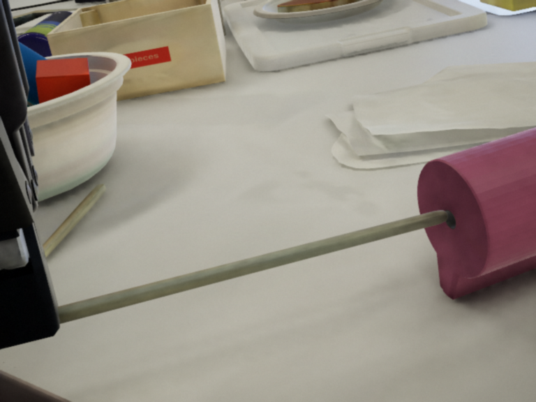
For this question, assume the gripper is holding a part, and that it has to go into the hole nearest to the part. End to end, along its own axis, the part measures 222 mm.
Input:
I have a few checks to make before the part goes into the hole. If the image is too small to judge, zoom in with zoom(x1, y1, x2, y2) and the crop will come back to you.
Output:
zoom(360, 160, 470, 270)
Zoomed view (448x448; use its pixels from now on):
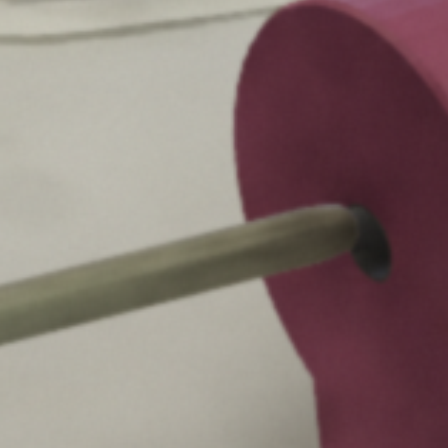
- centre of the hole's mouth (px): [367, 242]
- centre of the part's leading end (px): [350, 225]
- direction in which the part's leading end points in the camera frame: [0.95, -0.23, 0.20]
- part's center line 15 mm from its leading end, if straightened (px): [188, 280]
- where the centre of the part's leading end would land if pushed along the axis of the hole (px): [358, 222]

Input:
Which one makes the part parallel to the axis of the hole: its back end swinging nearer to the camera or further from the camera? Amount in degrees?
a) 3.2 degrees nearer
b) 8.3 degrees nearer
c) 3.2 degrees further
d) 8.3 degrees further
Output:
a

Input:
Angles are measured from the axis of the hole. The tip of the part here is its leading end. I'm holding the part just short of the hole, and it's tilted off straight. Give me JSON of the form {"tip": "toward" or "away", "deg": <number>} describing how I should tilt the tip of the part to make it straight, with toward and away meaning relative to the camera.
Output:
{"tip": "away", "deg": 3.2}

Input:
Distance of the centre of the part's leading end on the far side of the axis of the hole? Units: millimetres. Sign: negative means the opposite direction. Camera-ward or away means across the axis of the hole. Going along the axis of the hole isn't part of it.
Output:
0.2
